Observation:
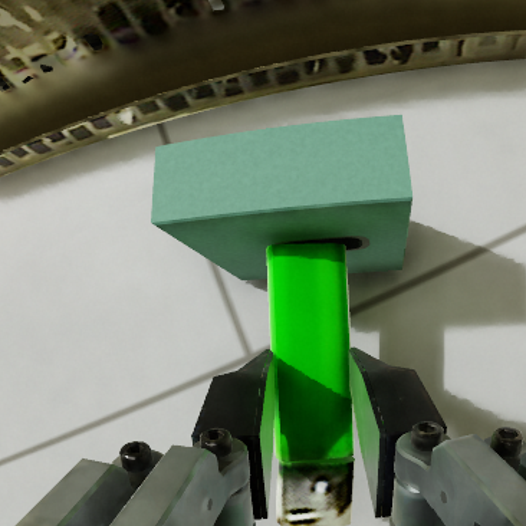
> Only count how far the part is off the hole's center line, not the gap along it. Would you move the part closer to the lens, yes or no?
No

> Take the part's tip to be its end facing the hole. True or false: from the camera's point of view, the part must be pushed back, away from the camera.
True

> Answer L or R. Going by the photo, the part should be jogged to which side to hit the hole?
R

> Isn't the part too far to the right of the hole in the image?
No

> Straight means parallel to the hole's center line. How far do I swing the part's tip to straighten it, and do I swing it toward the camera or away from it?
6°, away from the camera

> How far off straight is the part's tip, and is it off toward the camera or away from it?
6°, toward the camera
